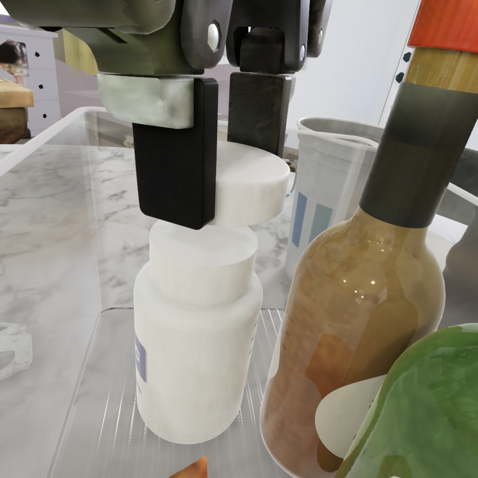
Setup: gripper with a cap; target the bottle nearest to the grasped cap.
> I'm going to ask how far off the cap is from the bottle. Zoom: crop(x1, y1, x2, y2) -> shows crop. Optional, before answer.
crop(150, 120, 400, 370)
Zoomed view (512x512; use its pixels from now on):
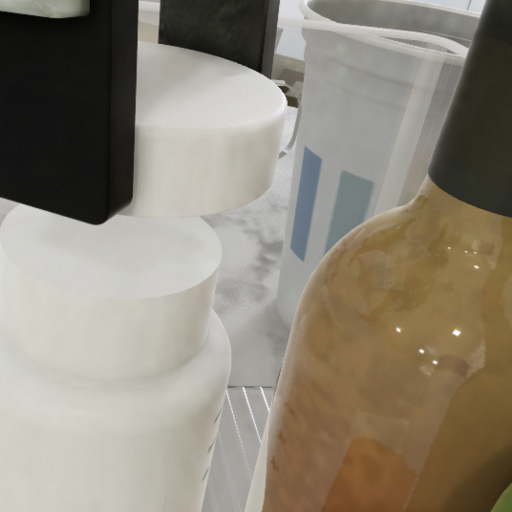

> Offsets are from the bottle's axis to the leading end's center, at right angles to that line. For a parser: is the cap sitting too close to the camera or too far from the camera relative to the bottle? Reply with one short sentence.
It is too close to the camera.

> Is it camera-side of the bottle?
Yes.
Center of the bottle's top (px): (113, 235)
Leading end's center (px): (138, 154)
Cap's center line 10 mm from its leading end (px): (144, 98)
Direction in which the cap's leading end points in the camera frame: [-0.13, 0.86, 0.49]
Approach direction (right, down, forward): [-0.13, 0.86, 0.49]
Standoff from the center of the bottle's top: 17 mm
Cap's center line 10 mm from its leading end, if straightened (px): (144, 98)
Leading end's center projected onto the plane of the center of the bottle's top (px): (128, 241)
